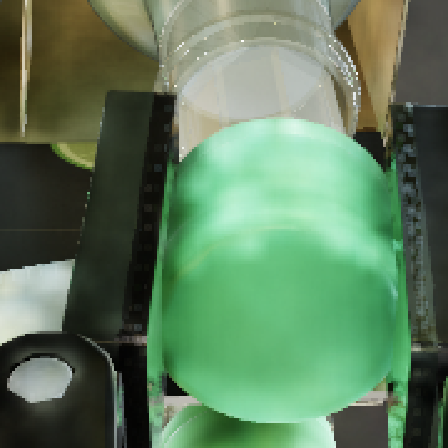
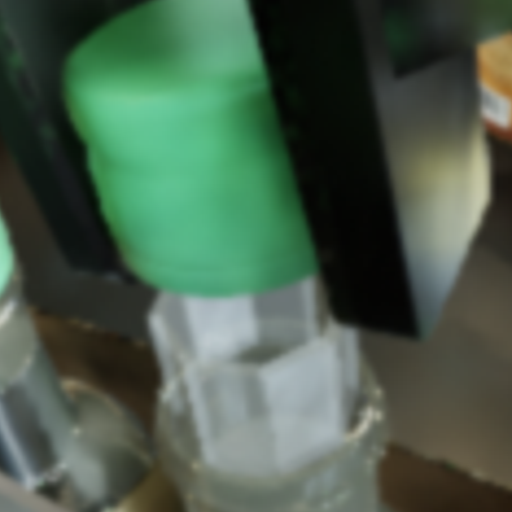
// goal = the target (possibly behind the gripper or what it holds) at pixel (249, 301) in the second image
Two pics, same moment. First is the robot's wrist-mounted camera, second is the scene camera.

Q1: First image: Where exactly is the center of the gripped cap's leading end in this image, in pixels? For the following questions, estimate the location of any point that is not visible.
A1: (278,216)
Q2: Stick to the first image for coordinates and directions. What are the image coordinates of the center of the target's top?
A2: (271,189)
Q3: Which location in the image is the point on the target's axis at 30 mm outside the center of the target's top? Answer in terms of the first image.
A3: (303,373)
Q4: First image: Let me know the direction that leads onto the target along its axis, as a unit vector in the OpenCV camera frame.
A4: [-0.12, -0.48, 0.87]
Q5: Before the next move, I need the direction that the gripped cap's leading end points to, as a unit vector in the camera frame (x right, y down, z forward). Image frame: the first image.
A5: [-0.02, -0.47, 0.88]
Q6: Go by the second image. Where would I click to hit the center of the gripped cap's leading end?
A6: (249,213)
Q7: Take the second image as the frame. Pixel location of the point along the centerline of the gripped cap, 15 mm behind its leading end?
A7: (213,67)
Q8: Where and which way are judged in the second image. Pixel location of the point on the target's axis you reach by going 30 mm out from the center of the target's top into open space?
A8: (203,13)
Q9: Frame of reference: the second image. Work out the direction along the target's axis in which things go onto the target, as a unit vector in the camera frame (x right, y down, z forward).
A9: [0.16, 0.76, 0.63]
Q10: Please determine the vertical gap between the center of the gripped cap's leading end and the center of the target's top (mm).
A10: 8.8 mm
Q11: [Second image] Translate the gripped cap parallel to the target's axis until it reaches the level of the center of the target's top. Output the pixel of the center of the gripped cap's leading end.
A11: (259,283)
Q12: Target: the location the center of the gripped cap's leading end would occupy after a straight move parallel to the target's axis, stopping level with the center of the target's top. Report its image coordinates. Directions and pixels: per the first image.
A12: (269,169)
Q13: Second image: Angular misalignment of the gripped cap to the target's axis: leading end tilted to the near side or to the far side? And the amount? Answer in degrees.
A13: near side, 4 degrees
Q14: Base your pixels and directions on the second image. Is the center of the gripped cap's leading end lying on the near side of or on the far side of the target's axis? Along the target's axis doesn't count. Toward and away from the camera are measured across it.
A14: far side
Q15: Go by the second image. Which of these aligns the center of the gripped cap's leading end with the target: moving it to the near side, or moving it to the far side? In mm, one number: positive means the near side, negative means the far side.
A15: 2.4
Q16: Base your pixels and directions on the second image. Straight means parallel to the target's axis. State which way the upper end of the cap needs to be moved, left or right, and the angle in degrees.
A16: Right, 4 degrees
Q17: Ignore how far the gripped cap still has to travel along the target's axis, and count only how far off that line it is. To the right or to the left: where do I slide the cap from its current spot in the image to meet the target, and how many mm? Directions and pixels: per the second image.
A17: To the left, 1.3 mm
